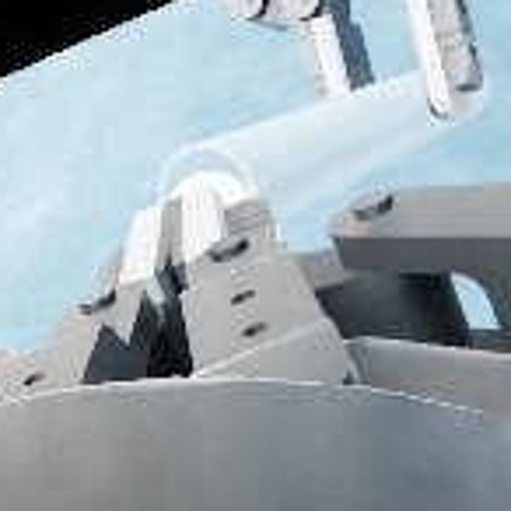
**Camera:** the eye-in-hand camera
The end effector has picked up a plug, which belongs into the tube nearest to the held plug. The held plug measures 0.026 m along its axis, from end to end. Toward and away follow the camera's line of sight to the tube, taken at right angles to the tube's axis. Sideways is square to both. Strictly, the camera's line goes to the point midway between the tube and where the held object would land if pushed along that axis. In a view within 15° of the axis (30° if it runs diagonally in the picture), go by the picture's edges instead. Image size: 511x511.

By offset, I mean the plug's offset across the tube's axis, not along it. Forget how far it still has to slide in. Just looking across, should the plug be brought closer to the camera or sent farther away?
farther away
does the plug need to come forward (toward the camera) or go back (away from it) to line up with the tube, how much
back, 3 mm
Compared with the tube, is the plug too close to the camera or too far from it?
Too close
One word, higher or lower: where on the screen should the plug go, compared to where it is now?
higher
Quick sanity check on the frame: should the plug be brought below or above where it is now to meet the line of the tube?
Above
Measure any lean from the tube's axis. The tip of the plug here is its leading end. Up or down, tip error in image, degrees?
Up 17°
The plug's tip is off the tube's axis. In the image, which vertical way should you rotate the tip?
Down
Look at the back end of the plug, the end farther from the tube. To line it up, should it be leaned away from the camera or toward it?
Away
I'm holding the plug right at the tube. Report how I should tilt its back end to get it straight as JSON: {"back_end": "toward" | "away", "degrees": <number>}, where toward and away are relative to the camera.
{"back_end": "away", "degrees": 22}
